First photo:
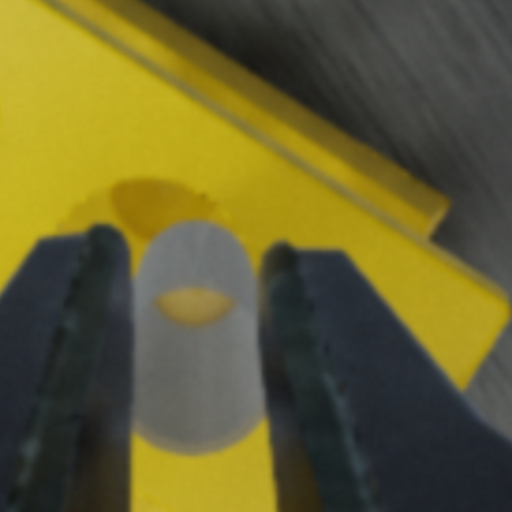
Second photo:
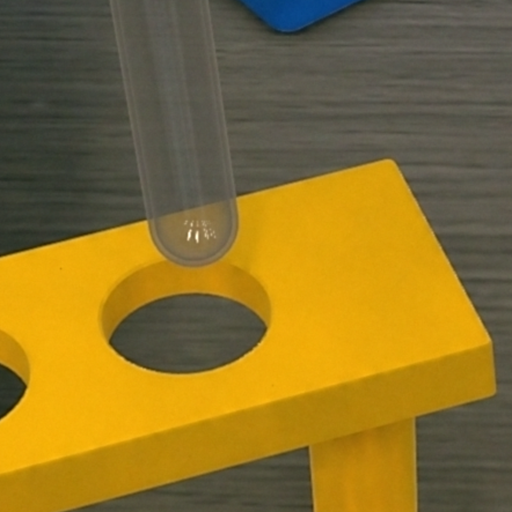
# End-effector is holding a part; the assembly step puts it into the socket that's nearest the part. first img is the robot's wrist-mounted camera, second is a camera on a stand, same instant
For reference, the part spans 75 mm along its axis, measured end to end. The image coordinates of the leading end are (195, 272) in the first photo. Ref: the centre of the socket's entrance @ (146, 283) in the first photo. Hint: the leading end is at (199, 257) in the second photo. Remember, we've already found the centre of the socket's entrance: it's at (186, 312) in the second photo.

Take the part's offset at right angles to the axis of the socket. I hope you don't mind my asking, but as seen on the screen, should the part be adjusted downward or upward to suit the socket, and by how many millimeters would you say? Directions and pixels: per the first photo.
Downward, 1.8 mm
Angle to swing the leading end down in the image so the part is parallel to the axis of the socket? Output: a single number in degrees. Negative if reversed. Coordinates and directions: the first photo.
-5
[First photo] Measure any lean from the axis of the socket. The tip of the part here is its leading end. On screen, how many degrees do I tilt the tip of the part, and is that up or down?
5°, up
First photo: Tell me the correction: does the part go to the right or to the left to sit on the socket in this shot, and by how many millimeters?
To the left, 5.3 millimeters
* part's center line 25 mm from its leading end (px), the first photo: (195, 295)
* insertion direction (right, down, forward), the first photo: [-0.02, 0.03, 1.00]
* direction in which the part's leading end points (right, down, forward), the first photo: [-0.03, 0.11, 0.99]
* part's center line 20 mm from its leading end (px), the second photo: (179, 133)
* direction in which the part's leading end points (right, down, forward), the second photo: [0.09, 0.78, 0.62]
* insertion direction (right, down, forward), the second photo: [0.03, 0.75, 0.66]
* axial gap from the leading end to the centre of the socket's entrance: 4.6 mm
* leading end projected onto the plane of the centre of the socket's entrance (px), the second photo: (201, 284)
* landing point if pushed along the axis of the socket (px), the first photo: (196, 265)
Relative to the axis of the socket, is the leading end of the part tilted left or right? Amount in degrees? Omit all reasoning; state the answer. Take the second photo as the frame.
3 degrees right
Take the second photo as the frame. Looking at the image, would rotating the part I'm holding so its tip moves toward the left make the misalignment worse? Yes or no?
No
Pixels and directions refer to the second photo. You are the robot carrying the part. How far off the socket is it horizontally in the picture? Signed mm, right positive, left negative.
+2.2 mm
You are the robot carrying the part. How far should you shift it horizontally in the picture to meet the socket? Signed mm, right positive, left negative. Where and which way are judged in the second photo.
-2.2 mm
